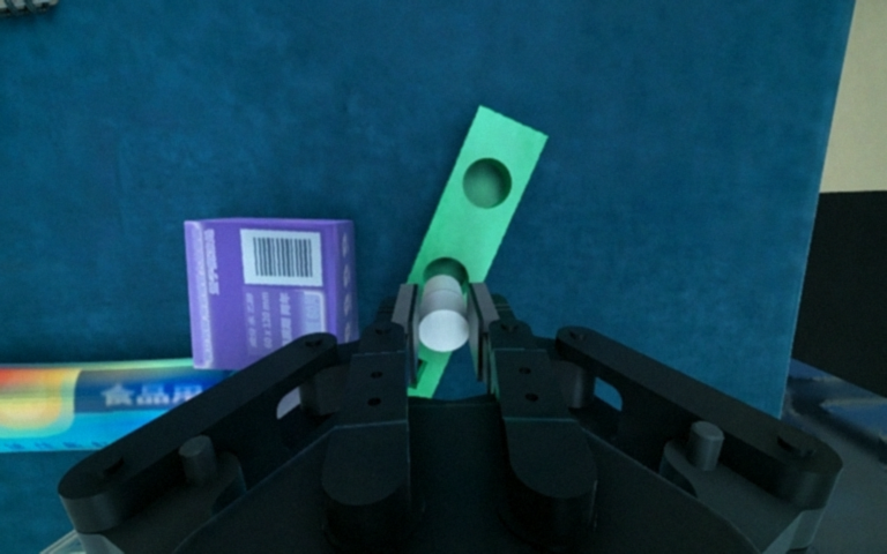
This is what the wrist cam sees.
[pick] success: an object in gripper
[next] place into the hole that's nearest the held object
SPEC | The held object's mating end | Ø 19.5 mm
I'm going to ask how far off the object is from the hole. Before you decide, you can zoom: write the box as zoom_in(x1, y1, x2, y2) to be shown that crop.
zoom_in(390, 230, 510, 350)
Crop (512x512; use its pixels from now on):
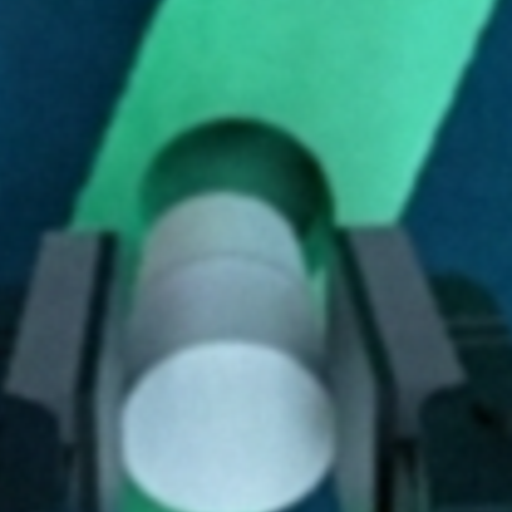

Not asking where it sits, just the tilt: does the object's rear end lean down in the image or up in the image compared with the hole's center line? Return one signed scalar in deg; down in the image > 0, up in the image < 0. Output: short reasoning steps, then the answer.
Leading end at [221, 259]
30 mm back along its center line: [228, 437]
If it were straight, that would be at [227, 332]
The difference has a component of 111.1 px down in the image
At about 10.78 px/mm, that's 111.1 / 10.78 = 10.3 mm
Its rear end leans asin(10.3 / 30) = 20° that way, so its leading end points up in the image
Answer: 20

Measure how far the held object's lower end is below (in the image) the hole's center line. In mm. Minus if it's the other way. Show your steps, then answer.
Leading end at [221, 259], hole at [234, 217]
Gap along the axis ≈ 4.9 mm
Pushed straight in, it lands at [220, 249]
Its miss has a component of 31.7 px down in the image
Scale that way ≈ 9.02 px/mm
Offset = 31.7 / 9.02 = 3.5 mm
Answer: 3.5

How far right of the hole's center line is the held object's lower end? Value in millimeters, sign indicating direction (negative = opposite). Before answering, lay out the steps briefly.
Leading end at [221, 259], hole at [234, 217]
Gap along the axis ≈ 4.9 mm
Pushed straight in, it lands at [220, 249]
Its miss has a component of 14.4 px left
Scale that way ≈ 9.2 px/mm
Offset = 14.4 / 9.2 = 1.6 mm
Answer: -1.6
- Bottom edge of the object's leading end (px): [220, 324]
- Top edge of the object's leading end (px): [221, 190]
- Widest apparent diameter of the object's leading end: 159 px
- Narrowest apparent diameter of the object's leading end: 133 px
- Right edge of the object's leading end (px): [300, 258]
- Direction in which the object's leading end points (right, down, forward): [-0.02, -0.51, 0.86]
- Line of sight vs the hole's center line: 11°
